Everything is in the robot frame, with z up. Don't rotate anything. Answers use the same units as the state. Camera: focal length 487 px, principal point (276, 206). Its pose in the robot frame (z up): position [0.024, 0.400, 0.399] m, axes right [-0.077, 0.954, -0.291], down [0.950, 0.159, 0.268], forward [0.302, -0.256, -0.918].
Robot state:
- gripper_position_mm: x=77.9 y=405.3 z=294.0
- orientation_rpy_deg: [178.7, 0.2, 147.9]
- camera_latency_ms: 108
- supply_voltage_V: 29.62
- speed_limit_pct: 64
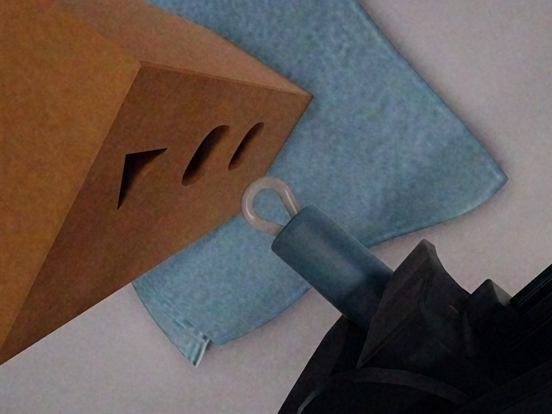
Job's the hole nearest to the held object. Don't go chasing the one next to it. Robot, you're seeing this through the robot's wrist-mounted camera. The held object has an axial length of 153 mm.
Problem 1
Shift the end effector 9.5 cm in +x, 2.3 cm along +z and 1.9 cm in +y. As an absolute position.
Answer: x=172.9 y=424.3 z=317.0
